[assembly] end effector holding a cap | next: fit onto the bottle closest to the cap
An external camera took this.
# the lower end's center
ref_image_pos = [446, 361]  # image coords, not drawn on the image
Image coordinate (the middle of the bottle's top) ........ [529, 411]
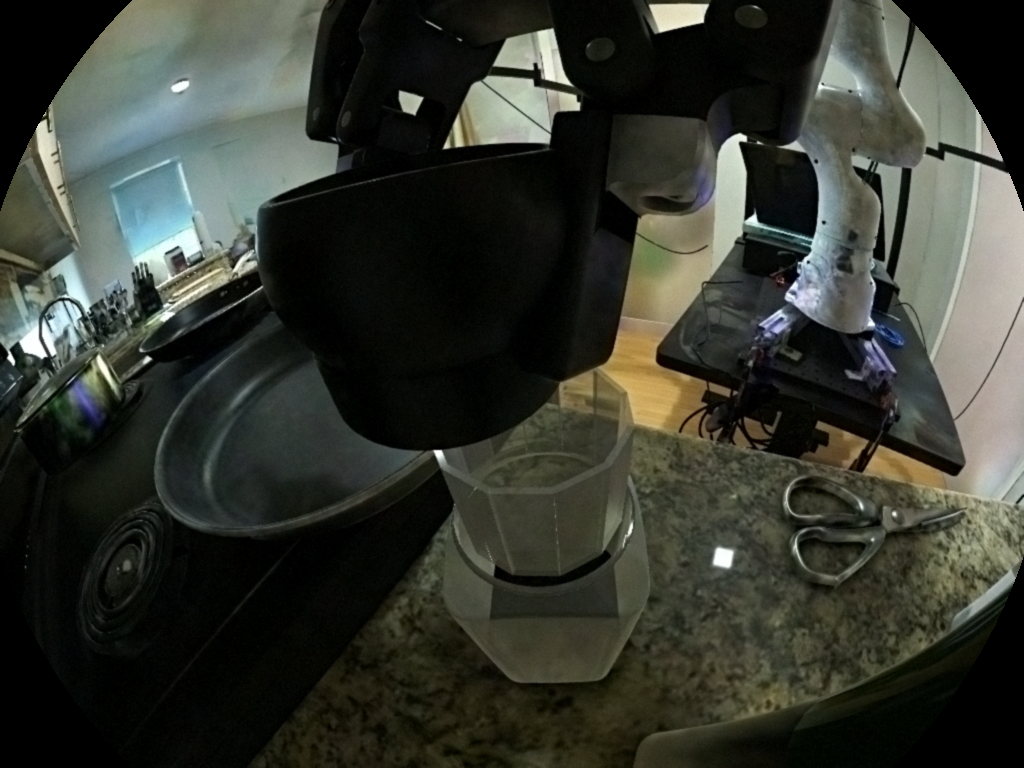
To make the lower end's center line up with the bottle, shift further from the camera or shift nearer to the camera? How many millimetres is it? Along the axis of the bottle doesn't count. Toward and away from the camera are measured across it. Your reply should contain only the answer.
nearer, 8.5 mm

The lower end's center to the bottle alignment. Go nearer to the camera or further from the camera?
nearer

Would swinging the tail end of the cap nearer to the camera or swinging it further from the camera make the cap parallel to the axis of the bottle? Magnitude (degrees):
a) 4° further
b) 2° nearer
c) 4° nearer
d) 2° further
a

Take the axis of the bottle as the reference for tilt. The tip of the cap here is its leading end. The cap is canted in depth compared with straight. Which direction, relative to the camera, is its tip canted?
Away from the camera

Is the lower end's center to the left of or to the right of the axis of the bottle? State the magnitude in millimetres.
left, 14.0 mm

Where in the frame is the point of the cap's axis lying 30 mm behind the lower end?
[417, 214]

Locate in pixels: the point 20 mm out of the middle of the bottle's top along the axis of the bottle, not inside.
[516, 321]

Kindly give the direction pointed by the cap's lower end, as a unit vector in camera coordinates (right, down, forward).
[0.08, 0.77, 0.64]

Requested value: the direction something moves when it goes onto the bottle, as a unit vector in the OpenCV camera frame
[0.13, 0.80, 0.58]

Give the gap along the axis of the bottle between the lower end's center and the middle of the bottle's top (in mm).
10.2 mm

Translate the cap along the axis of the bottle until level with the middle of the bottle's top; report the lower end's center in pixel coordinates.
[457, 401]
